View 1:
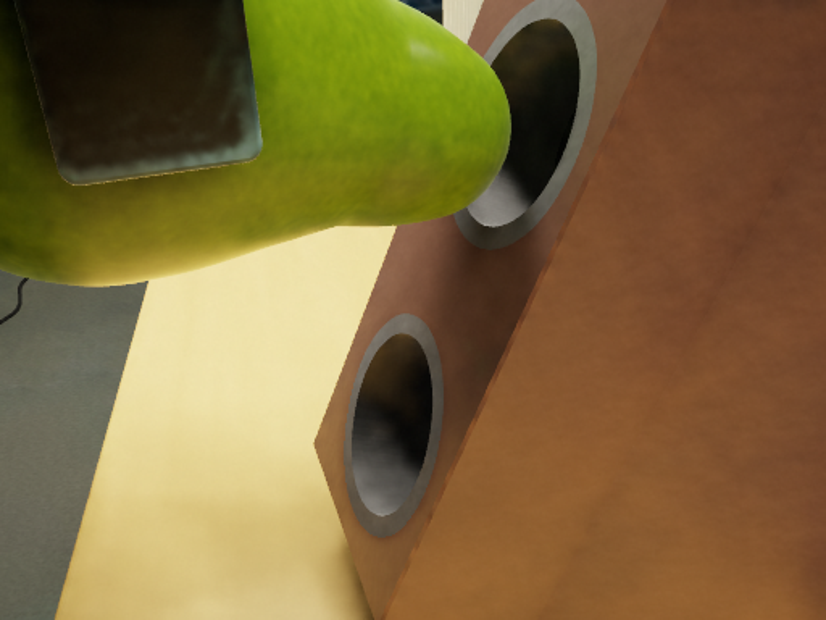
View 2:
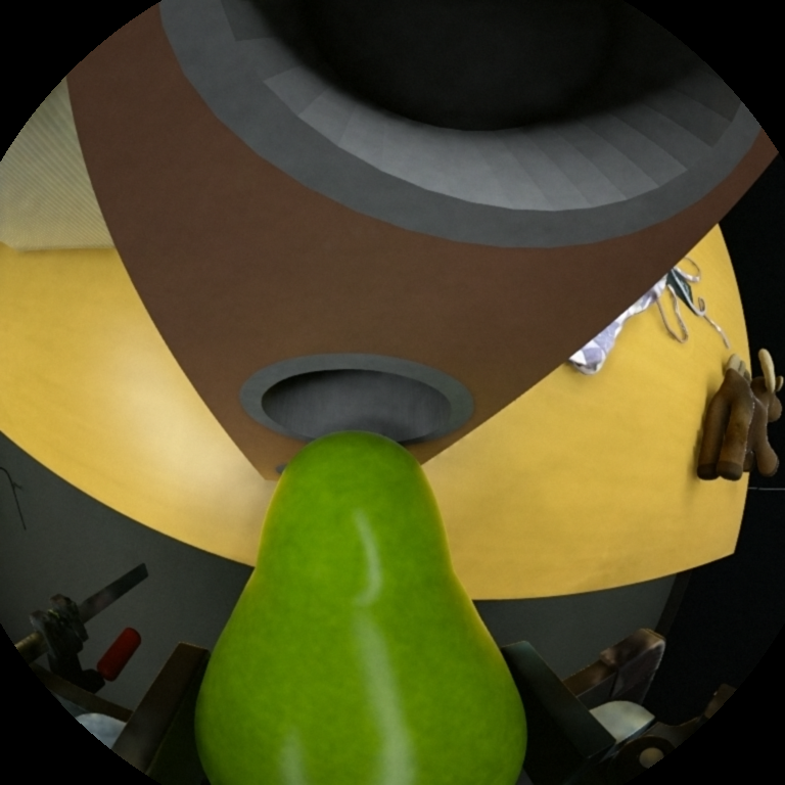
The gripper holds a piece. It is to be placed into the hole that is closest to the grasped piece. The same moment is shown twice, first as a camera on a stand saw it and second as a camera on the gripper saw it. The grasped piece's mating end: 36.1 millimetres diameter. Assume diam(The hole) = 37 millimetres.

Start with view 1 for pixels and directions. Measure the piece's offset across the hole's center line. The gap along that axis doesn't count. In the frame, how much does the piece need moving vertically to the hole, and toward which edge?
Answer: 4.7 mm, toward the top edge
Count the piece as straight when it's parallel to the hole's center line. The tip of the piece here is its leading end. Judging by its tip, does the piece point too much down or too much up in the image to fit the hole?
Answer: up
